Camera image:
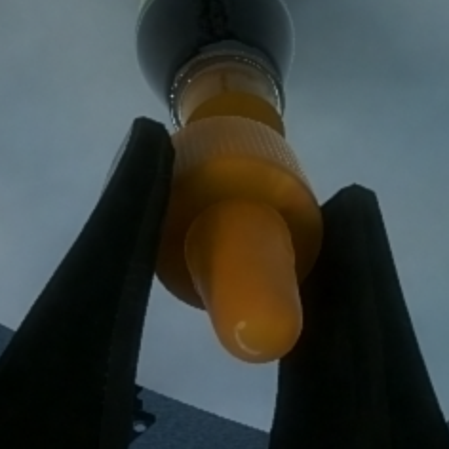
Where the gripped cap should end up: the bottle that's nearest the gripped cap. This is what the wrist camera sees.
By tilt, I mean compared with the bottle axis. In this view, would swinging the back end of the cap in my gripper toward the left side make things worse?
No
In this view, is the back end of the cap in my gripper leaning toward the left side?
No
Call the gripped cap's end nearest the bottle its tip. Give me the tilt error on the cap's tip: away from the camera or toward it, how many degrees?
Away from the camera, 8°
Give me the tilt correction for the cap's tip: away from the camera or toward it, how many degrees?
Toward the camera, 8°
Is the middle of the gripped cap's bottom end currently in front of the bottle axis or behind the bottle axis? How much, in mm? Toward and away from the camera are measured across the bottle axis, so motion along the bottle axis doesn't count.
6.9 mm in front
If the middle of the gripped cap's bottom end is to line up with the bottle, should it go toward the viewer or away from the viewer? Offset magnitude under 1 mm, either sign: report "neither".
away
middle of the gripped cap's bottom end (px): [223, 192]
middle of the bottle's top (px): [234, 138]
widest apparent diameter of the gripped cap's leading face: 163 px
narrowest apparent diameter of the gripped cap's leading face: 146 px
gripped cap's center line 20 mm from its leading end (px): [237, 244]
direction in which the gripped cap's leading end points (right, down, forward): [-0.14, -0.36, 0.92]
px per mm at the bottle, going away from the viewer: 3.6
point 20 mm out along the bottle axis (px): [243, 182]
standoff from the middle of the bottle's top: 32.7 mm
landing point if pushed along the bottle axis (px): [211, 116]
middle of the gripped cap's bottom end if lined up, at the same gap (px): [250, 217]
